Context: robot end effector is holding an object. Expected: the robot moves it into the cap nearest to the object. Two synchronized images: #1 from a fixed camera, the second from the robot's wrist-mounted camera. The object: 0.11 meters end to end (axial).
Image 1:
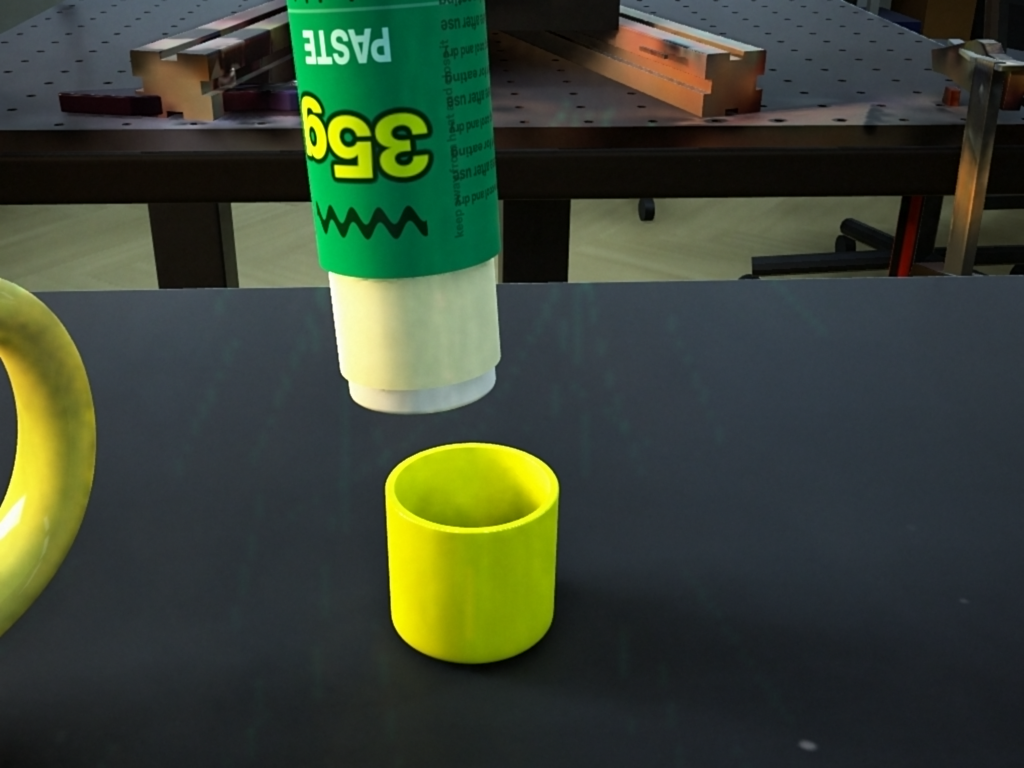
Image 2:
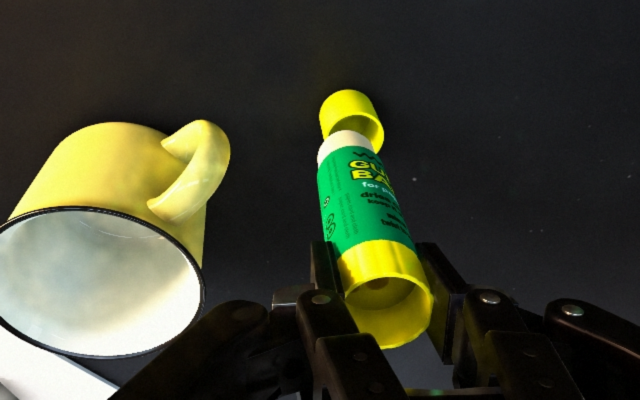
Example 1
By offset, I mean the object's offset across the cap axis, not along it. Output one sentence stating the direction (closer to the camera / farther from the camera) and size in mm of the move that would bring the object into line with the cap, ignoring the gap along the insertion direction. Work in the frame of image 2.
Move it 5.2 mm farther from the camera.
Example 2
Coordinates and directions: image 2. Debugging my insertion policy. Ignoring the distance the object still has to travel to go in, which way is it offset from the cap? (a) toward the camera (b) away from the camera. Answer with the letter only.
a
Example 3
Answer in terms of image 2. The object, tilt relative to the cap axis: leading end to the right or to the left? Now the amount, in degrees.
right, 1 deg
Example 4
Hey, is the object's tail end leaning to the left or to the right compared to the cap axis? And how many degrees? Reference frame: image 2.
left, 1 deg
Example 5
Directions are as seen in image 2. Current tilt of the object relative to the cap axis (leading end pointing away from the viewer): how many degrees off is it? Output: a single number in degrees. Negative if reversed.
+7
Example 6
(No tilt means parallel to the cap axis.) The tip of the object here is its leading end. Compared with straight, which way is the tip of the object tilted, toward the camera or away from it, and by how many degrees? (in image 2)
Away from the camera, 7°
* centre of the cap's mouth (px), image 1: (472, 485)
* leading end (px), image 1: (423, 388)
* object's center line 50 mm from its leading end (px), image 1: (394, 88)
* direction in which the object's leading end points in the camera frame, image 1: [0.06, 0.93, 0.36]
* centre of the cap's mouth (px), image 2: (354, 139)
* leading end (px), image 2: (345, 153)
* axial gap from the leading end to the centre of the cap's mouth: 18.7 mm
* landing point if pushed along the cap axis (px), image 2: (339, 134)
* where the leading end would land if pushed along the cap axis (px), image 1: (425, 482)
